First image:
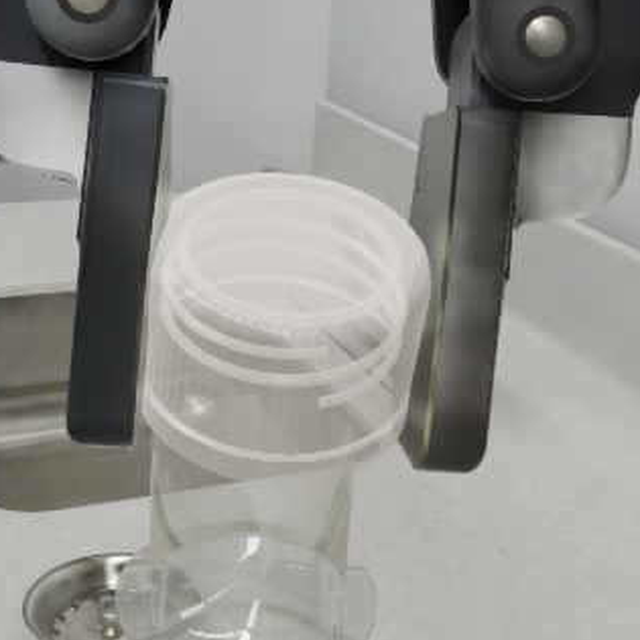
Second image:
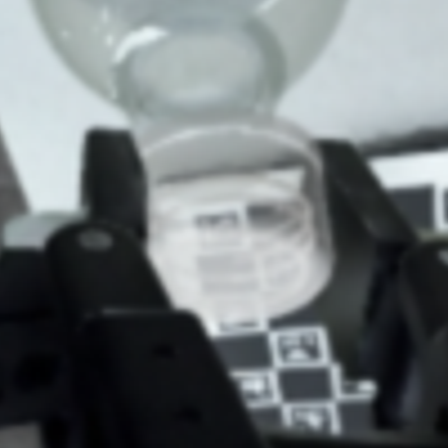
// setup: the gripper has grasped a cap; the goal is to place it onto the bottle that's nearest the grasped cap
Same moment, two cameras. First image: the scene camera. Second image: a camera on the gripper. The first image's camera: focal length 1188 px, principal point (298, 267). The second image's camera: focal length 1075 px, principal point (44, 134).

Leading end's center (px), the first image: (273, 384)
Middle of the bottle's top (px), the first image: (247, 579)
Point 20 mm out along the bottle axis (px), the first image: (254, 428)
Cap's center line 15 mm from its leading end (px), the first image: (286, 279)
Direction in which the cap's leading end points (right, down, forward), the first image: [-0.11, 0.80, 0.59]
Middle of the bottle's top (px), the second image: (198, 84)
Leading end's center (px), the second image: (219, 169)
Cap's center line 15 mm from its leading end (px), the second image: (226, 253)
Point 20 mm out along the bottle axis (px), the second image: (204, 152)
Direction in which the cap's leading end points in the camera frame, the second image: [0.03, -0.80, 0.60]
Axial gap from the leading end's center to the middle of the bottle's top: 25.2 mm
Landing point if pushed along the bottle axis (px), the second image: (209, 82)
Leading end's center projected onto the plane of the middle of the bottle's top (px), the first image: (264, 576)

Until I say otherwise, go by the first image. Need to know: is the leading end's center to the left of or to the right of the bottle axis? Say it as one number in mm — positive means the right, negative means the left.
+2.0

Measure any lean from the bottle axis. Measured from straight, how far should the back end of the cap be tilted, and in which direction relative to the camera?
17°, away from the camera

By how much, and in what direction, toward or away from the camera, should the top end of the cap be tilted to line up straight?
17° away from the camera

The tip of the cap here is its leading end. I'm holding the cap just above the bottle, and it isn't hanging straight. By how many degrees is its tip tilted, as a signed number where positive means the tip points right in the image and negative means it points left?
-3°

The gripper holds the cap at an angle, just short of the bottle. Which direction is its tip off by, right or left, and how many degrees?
Left, 3 degrees
